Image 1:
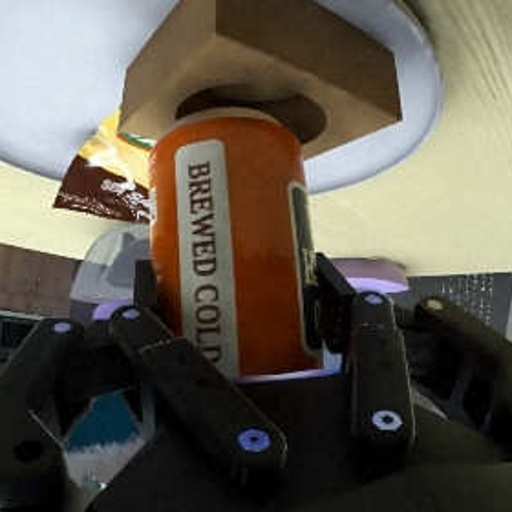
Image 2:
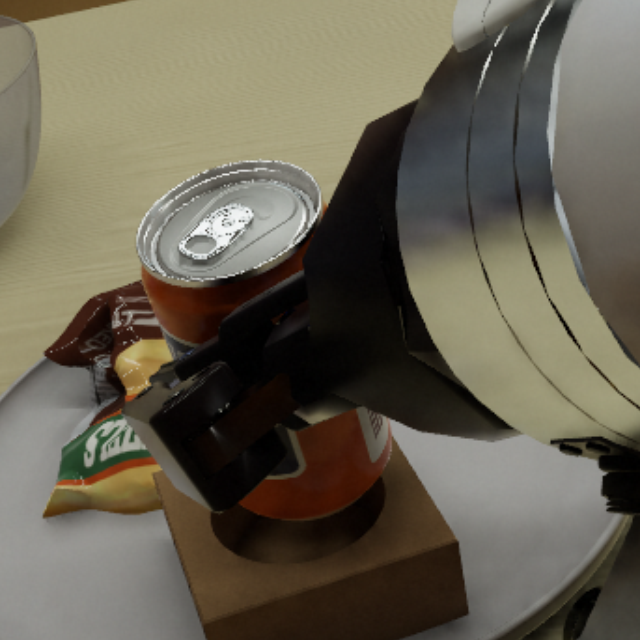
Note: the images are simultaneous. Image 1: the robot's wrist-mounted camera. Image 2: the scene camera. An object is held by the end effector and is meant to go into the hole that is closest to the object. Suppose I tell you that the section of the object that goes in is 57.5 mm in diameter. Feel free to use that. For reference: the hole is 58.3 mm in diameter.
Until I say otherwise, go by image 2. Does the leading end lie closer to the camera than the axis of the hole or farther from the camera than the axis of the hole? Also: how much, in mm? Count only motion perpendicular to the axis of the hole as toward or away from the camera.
8.1 mm farther
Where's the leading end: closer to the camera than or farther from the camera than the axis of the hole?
Farther
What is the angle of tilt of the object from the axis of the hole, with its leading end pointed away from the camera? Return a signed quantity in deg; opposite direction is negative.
7
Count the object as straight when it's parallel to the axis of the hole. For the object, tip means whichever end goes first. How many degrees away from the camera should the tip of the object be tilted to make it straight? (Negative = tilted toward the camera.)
-7°
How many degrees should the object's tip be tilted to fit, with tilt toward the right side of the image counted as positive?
-4°
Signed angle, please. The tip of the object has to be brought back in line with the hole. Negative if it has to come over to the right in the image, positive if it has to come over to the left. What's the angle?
4°
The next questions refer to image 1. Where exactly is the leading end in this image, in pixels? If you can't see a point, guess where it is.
[223, 137]
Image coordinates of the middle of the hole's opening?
[251, 122]
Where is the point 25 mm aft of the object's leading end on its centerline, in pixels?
[228, 198]
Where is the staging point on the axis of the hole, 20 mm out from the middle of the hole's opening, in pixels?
[249, 170]
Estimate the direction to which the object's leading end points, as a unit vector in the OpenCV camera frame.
[-0.03, -0.97, 0.24]
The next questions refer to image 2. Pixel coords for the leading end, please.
[310, 468]
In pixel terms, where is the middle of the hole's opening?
[296, 502]
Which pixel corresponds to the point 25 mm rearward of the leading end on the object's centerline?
[293, 416]
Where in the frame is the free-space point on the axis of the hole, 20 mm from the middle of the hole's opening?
[285, 455]
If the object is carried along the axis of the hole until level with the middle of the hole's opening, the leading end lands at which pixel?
[313, 482]
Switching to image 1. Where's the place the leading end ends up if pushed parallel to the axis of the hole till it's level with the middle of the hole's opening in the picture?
[223, 122]
